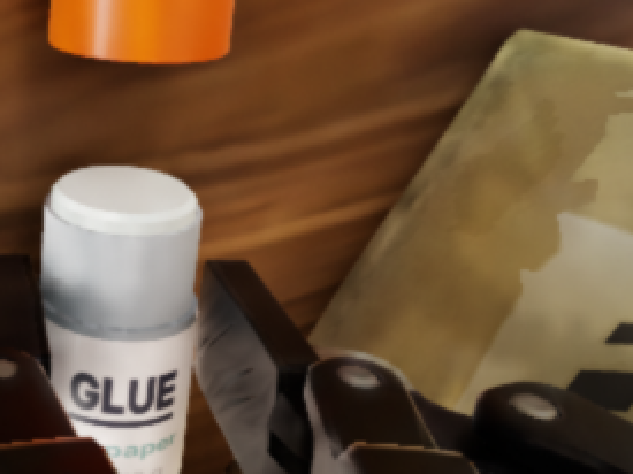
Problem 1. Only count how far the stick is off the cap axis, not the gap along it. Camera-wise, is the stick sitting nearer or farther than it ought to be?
nearer

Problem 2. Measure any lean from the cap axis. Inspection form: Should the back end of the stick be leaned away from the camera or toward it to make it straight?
The back end should be leaned 3° toward the camera.

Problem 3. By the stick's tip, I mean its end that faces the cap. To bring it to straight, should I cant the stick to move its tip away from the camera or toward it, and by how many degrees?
Tip away from the camera, 3°

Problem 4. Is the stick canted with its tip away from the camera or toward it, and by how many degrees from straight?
Tip toward the camera, 3°
